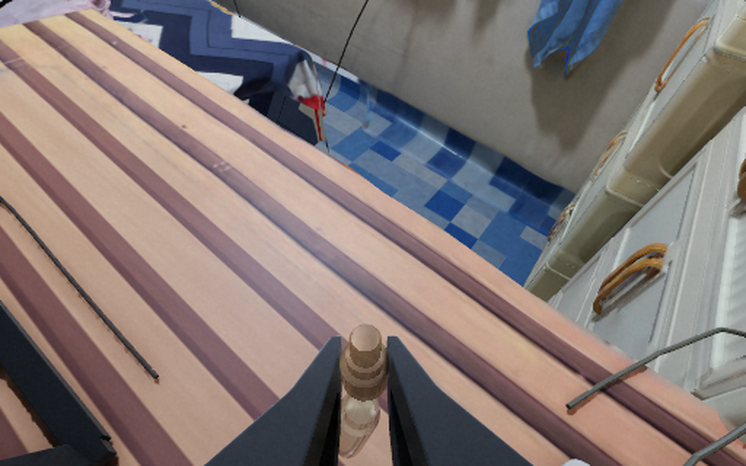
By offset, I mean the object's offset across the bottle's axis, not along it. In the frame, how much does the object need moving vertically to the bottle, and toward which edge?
6.7 mm, toward the bottom edge
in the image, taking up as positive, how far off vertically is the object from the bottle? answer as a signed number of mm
+6.7 mm
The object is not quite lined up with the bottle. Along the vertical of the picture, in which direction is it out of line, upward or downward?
Upward
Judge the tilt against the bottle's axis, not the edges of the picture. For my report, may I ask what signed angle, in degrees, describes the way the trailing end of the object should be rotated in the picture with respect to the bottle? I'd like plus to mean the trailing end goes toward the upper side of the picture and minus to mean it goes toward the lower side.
-2°
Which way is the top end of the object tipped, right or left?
It's tipped left.
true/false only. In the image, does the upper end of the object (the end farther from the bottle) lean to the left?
true
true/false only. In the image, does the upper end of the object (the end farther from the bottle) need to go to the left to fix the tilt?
false
